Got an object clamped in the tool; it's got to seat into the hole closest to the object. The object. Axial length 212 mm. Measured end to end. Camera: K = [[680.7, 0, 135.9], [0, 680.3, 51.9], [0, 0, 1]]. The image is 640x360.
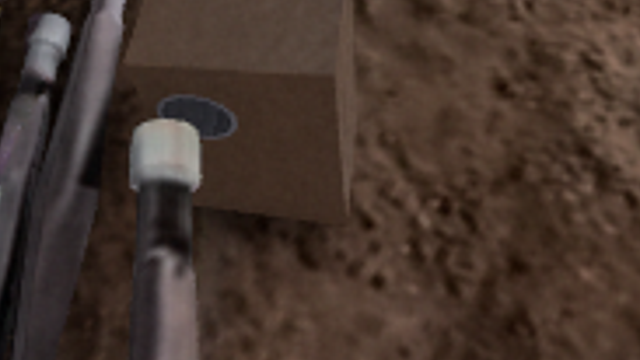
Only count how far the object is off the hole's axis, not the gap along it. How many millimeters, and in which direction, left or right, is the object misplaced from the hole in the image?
8 mm, left

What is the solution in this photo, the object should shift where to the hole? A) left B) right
B

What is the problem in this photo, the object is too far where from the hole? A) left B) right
A

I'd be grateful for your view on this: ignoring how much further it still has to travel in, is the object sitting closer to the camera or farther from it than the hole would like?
closer

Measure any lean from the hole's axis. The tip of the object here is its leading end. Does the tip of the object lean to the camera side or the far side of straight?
It leans to the far side, by 7°.

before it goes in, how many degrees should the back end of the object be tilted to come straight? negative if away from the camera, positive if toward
-7°

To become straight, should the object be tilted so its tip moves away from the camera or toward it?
It should be tilted so its tip moves toward the camera.

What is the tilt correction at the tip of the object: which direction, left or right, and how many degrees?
Right, 12°

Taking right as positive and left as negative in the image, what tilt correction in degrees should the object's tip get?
12°

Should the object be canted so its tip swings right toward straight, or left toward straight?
Right
